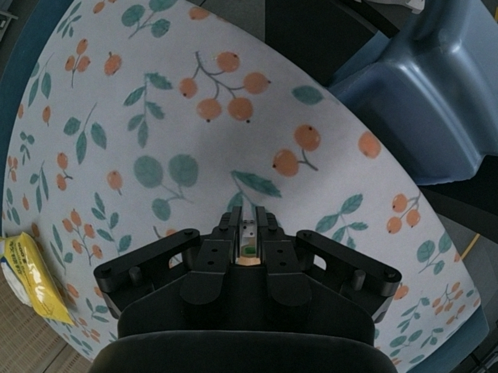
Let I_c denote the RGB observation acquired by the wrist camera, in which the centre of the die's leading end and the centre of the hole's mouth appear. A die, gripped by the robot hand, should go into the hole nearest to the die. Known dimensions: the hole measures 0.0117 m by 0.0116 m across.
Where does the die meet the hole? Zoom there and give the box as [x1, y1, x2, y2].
[210, 200, 310, 300]
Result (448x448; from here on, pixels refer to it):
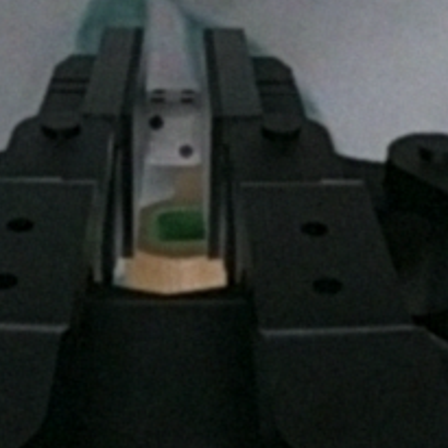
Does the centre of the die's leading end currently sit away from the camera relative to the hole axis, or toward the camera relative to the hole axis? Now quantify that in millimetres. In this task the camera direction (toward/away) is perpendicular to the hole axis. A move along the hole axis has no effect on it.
toward, 4.7 mm
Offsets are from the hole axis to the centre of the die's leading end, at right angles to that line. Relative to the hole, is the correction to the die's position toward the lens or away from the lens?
Away from the lens
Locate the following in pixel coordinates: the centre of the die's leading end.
[172, 157]
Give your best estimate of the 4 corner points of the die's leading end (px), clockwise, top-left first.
[143, 145], [204, 147], [203, 169], [138, 167]
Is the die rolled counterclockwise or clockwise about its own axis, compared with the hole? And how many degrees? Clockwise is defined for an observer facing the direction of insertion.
counterclockwise, 1.8 degrees
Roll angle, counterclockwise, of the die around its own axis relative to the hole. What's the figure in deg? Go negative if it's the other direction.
1.8
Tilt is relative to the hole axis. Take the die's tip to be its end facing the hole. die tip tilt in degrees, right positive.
-4.7
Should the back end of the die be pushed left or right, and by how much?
Left, 4.7°
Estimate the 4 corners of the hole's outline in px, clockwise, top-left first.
[158, 211], [221, 209], [219, 239], [153, 241]
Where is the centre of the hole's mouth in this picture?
[188, 225]
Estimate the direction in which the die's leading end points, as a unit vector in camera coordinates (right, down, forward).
[-0.01, 0.99, 0.13]
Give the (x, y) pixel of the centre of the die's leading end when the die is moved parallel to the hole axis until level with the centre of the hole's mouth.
[179, 238]
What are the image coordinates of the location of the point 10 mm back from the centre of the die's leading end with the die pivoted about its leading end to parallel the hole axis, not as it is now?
[168, 102]
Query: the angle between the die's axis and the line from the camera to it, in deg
69.4 degrees
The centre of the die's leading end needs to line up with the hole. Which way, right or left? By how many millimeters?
right, 1.8 mm
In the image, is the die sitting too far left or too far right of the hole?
Left
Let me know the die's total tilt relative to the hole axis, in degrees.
5.8 degrees
